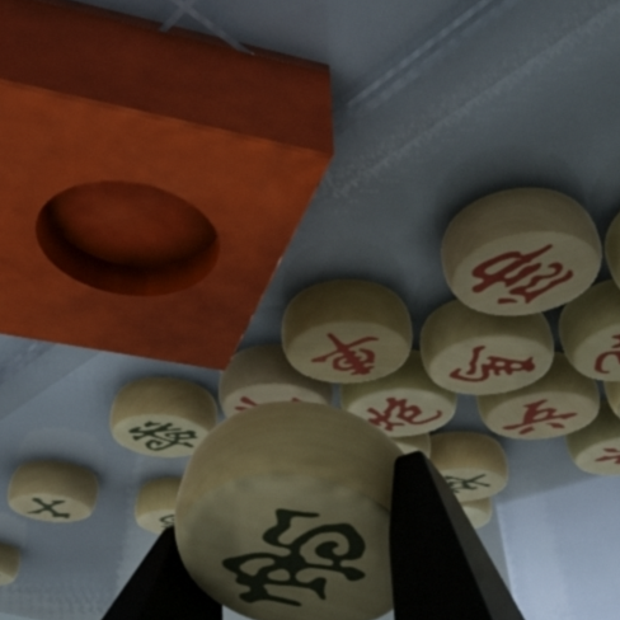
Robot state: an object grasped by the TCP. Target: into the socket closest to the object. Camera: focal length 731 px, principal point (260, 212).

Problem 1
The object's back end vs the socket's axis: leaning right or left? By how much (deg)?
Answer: left, 8 degrees
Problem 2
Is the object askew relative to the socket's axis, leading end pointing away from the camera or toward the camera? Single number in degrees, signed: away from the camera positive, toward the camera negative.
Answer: 19
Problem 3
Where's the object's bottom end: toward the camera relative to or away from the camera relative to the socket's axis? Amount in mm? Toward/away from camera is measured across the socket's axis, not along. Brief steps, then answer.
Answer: Leading end at (303, 482), socket at (128, 243)
Gap along the axis ≈ 49.1 mm
Pushed straight in, it lands at (301, 237)
Its miss has a component of 21.6 px toward the camera
Scale that way ≈ 3.11 px/mm
Offset = 21.6 / 3.11 = 6.9 mm
=> toward, 6.9 mm
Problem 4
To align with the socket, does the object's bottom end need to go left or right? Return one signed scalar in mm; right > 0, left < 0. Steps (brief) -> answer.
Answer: Leading end at (303, 482), socket at (128, 243)
Gap along the axis ≈ 49.1 mm
Pushed straight in, it lands at (301, 237)
Its miss has a component of 171.4 px right
Scale that way ≈ 4.97 px/mm
Offset = 171.4 / 4.97 = 34.5 mm
=> -34.5
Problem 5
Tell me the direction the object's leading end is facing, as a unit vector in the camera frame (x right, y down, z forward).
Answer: [0.13, -0.48, 0.87]
